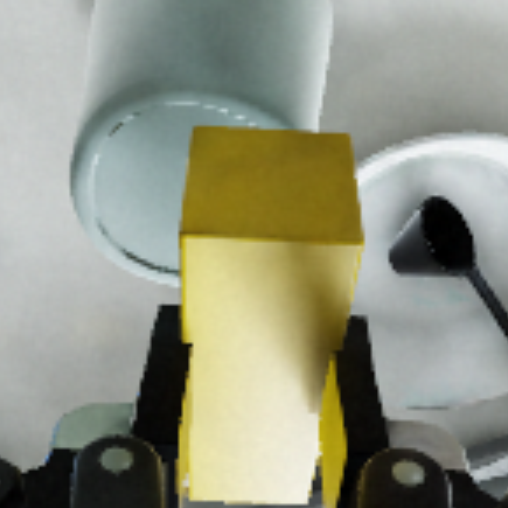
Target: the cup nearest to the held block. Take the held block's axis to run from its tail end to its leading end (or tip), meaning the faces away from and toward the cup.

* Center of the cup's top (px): (189, 192)
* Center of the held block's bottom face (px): (258, 291)
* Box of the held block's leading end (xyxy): [191, 122, 352, 407]
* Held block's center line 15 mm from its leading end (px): (257, 349)
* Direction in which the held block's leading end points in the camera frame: [-0.01, -0.75, 0.66]
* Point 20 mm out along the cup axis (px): (182, 241)
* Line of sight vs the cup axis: 31°
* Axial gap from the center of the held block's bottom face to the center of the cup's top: 32.3 mm
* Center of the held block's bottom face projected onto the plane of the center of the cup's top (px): (258, 207)
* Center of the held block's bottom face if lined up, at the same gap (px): (177, 275)
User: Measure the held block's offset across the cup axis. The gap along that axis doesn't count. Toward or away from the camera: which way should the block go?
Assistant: Toward the camera
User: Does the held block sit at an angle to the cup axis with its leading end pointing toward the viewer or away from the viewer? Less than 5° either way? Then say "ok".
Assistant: Toward
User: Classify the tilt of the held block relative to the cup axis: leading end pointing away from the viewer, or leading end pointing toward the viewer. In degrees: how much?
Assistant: 10° toward
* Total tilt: 10°
